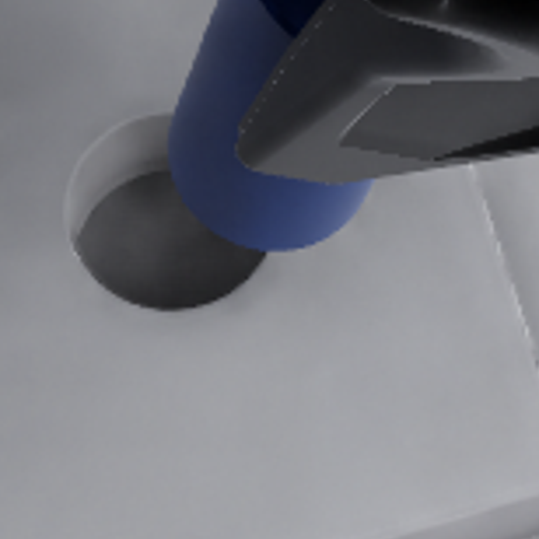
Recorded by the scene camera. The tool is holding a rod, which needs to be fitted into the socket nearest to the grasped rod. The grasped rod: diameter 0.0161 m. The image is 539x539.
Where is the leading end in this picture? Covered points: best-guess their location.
(271, 152)

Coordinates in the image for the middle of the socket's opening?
(171, 210)

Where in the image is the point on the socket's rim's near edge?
(174, 309)

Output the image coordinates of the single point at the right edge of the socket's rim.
(275, 207)

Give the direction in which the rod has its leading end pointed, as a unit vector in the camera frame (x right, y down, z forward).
[-0.17, 0.25, 0.95]

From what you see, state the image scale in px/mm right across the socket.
12.4

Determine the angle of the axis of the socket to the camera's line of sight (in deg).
19 deg

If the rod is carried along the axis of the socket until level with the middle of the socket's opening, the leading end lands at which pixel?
(271, 256)

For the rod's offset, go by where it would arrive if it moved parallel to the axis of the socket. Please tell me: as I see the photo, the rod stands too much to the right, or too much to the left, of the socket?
Too much to the right

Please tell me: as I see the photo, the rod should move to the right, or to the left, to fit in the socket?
To the left

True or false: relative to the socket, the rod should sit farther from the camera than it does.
True

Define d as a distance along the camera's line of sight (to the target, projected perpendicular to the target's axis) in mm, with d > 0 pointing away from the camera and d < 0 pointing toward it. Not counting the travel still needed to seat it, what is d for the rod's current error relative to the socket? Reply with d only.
-4
